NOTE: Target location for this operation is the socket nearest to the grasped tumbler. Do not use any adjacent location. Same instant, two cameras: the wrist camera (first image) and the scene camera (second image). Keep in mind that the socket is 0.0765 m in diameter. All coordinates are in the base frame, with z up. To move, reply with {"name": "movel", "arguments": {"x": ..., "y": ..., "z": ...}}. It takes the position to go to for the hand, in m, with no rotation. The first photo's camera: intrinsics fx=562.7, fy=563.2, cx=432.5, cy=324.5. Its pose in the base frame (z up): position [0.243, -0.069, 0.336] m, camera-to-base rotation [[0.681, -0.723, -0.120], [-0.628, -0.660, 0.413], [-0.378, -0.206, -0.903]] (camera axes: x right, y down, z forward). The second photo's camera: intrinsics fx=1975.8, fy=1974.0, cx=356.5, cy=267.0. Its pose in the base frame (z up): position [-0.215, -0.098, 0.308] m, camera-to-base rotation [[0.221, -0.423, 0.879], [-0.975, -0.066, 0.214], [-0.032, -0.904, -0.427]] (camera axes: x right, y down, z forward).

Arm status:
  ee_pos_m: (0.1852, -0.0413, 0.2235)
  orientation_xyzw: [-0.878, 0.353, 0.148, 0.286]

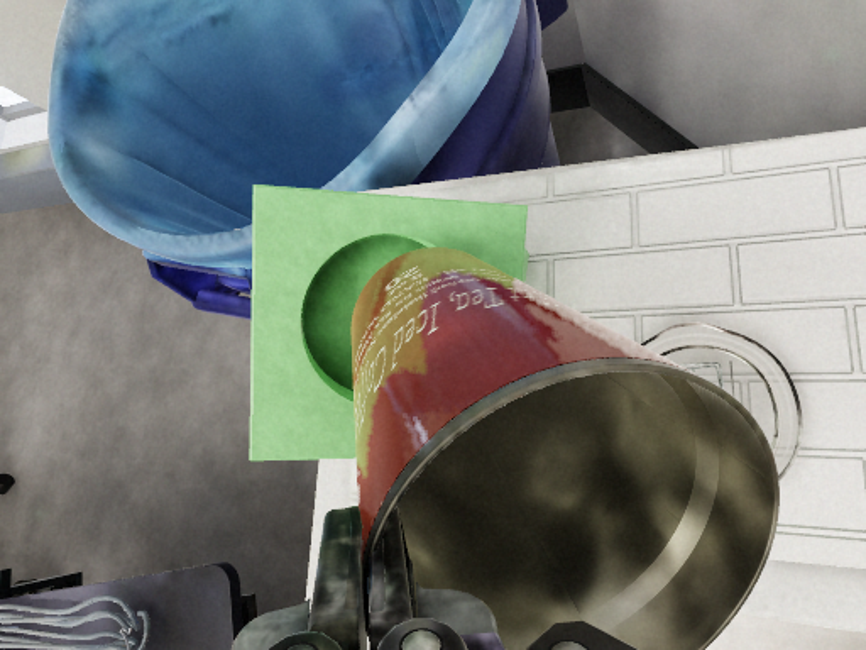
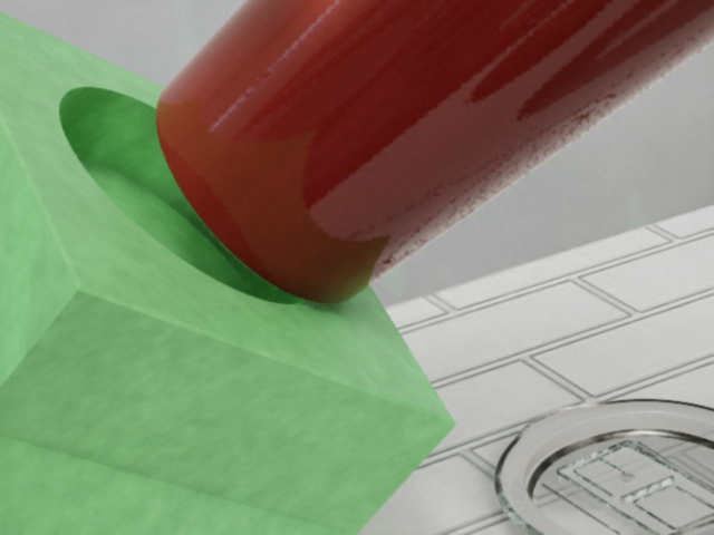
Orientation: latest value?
[-0.878, 0.353, 0.148, 0.286]
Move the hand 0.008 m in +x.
{"name": "movel", "arguments": {"x": 0.1932, "y": -0.0413, "z": 0.2235}}
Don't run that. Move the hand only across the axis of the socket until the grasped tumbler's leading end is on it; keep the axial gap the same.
{"name": "movel", "arguments": {"x": 0.1749, "y": -0.0323, "z": 0.2329}}
